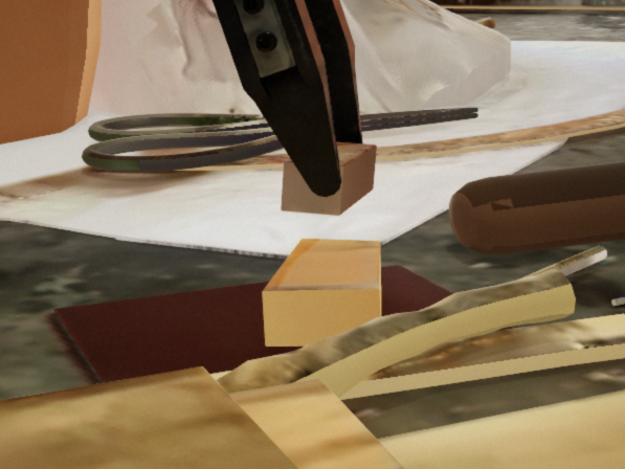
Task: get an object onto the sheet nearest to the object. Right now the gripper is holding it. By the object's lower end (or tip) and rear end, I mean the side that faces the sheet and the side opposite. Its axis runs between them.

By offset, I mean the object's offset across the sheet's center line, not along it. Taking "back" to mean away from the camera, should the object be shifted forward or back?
back
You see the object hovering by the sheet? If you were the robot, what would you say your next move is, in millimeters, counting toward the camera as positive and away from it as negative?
-2.5 mm
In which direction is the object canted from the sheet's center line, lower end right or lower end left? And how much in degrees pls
Left, 6°
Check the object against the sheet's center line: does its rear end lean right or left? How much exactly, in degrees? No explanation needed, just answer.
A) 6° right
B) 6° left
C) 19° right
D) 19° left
A
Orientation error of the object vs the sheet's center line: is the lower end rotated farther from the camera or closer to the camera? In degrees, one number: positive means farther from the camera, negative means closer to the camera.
-3
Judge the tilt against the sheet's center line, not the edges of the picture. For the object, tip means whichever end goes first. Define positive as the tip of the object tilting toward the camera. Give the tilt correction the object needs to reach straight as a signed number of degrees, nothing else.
-3
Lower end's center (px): (329, 200)
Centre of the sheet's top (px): (283, 324)
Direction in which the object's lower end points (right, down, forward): [-0.05, 0.96, 0.27]
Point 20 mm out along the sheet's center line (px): (280, 260)
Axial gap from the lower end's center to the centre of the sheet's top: 37.6 mm
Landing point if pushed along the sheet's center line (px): (334, 325)
